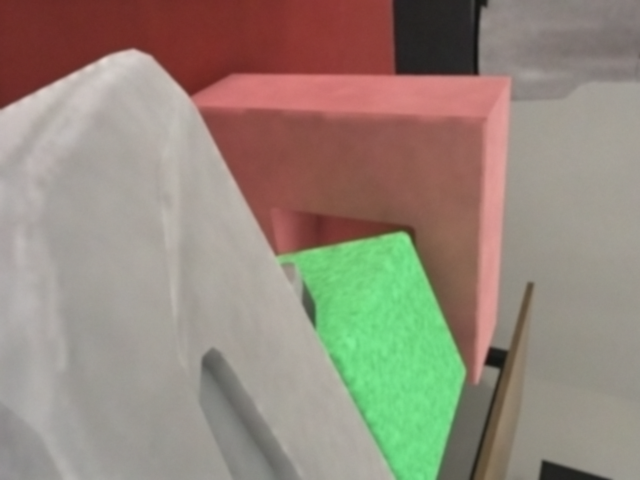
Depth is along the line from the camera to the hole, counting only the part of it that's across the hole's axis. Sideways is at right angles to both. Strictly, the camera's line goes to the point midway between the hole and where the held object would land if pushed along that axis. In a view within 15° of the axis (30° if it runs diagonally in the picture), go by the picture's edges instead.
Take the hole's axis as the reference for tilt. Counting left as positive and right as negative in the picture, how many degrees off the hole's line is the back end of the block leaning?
-2°
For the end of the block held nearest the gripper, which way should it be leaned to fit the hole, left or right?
left
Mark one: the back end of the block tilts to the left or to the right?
right
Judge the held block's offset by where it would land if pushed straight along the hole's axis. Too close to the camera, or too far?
Too close.
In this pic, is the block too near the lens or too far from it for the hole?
Too near
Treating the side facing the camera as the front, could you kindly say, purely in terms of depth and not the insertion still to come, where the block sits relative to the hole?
In front of it
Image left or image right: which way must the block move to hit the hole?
Image left
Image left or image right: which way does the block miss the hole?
Image right
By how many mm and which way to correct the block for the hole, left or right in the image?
11.6 mm left
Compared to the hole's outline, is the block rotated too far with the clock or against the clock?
against
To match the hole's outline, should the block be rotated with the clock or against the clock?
with
